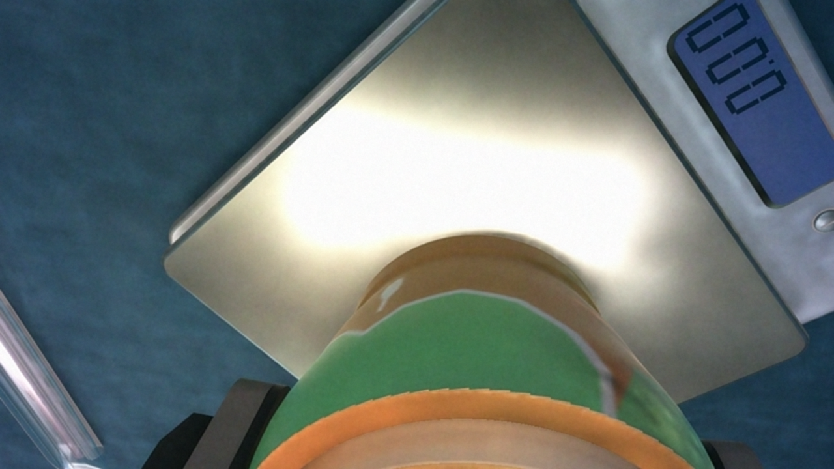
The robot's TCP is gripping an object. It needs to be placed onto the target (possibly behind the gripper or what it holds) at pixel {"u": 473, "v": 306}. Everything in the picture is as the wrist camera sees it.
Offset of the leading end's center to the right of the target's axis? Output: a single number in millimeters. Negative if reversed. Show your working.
Leading end at (475, 345), target at (473, 306)
Gap along the axis ≈ 10.5 mm
Pushed straight on, it lands at (476, 310)
Its miss has a component of 3.2 px to the right
Scale that way ≈ 4.84 px/mm
Offset = 3.2 / 4.84 = 0.7 mm
Final answer: 0.7

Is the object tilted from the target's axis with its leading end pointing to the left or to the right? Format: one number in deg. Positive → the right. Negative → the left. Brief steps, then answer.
Leading end at (475, 345)
20 mm back along its center line: (475, 422)
If it were straight, that would be at (472, 432)
The difference has a component of 2.3 px to the right
At about 6.28 px/mm, that's 2.3 / 6.28 = 0.4 mm
Its back end leans asin(0.4 / 20) = 1° that way, so its leading end points to the left
Final answer: -1

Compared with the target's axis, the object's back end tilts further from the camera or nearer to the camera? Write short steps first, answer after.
Leading end at (475, 345)
20 mm back along its center line: (475, 422)
If it were straight, that would be at (472, 432)
The difference has a component of 9.8 px nearer to the camera
At about 4.14 px/mm, that's 9.8 / 4.14 = 2.4 mm
Its back end leans asin(2.4 / 20) = 7° that way, so its leading end points further from the camera
Final answer: nearer

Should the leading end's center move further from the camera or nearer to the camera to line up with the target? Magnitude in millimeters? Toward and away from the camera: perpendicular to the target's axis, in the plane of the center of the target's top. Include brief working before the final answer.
Leading end at (475, 345), target at (473, 306)
Gap along the axis ≈ 10.5 mm
Pushed straight on, it lands at (476, 310)
Its miss has a component of 4.5 px further from the camera
Scale that way ≈ 3.74 px/mm
Offset = 4.5 / 3.74 = 1.2 mm
Final answer: nearer, 1.2 mm

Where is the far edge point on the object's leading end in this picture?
(472, 439)

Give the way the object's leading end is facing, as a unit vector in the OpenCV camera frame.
[0.10, -0.42, 0.90]

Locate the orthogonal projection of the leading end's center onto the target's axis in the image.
(472, 341)

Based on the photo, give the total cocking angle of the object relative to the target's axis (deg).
7°
